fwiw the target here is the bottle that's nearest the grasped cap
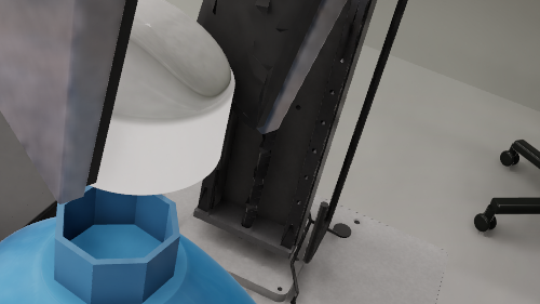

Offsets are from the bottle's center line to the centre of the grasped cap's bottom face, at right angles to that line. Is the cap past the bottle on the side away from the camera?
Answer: No
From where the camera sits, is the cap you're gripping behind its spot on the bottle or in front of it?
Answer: In front
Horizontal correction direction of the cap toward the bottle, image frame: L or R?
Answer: L
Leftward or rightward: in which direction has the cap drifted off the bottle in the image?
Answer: Rightward
